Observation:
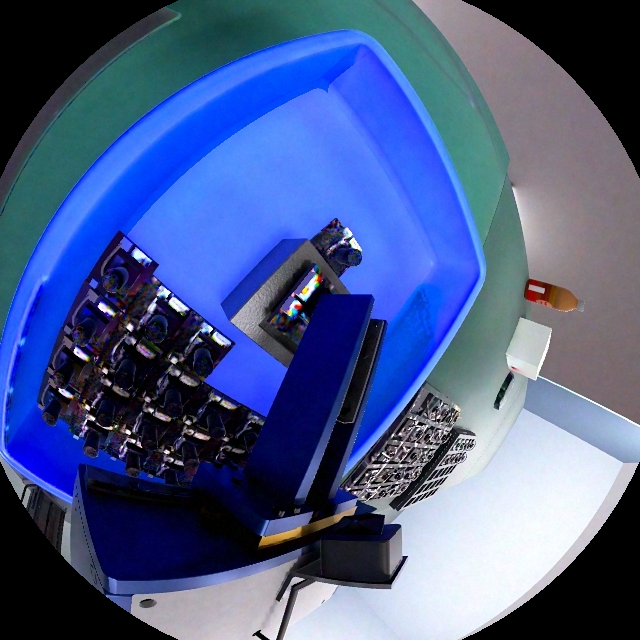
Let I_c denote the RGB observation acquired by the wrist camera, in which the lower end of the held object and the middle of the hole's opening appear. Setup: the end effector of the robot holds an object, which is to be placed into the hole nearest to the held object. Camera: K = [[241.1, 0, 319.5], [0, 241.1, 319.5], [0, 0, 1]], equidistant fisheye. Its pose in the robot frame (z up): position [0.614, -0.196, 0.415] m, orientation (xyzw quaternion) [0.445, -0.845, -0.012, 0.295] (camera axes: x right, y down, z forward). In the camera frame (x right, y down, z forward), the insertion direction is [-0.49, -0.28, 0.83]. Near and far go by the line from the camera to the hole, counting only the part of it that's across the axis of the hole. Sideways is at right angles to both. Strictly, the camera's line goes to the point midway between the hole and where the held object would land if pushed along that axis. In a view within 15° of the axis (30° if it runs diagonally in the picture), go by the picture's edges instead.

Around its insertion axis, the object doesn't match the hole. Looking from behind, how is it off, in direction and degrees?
Counter-clockwise by 3°
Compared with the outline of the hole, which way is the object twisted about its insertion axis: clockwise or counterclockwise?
It's twisted counterclockwise.
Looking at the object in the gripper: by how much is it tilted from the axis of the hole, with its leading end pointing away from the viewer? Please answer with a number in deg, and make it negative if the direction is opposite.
-12
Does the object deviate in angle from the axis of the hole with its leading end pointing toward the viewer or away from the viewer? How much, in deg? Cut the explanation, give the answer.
toward, 12°
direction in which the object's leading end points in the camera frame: [-0.63, -0.36, 0.69]
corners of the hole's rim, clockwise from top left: (307, 270), (346, 316), (303, 364), (257, 324)
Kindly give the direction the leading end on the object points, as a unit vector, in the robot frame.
[0.19, 0.09, -0.98]
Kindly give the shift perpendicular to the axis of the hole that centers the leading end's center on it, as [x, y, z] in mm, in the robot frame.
[-6.1, 3.6, 0.0]
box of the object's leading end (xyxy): [266, 262, 344, 351]
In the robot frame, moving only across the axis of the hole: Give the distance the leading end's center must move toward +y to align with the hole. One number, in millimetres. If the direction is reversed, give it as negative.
+3.6
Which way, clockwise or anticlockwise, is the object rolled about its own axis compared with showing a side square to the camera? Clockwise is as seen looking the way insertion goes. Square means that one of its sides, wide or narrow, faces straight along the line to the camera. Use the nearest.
clockwise
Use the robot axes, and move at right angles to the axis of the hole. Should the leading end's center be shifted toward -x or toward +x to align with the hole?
-x
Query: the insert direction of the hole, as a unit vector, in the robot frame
[0.00, 0.00, -1.00]
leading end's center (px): (309, 310)
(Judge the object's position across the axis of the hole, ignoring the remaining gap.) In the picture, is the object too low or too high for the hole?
It's too high in the picture.
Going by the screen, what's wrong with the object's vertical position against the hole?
It's high
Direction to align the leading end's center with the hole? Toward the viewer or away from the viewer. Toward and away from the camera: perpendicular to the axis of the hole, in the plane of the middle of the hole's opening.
away
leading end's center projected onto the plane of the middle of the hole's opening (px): (305, 308)
